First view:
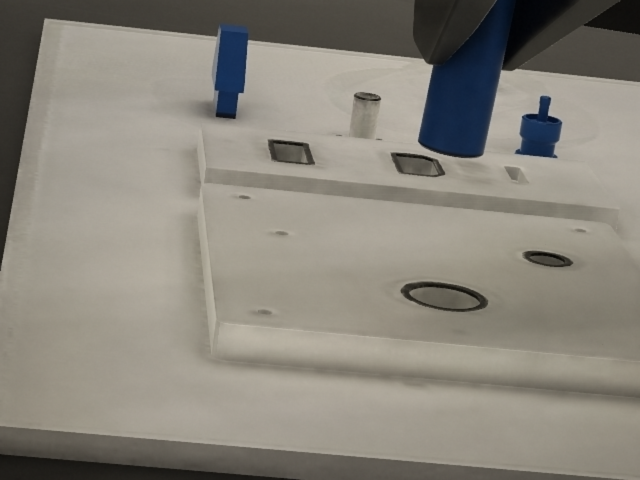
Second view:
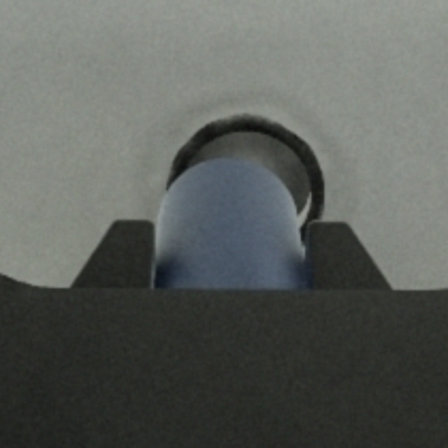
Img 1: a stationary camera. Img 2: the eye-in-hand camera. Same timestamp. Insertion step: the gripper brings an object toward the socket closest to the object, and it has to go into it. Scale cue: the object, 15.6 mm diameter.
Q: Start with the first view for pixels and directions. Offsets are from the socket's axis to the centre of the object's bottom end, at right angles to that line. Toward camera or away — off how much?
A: 5 mm away from the camera.

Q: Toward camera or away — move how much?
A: 5 mm toward the camera.

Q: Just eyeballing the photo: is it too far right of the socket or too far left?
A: It's too far left.

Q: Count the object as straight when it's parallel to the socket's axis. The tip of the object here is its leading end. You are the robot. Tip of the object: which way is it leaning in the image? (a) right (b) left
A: b
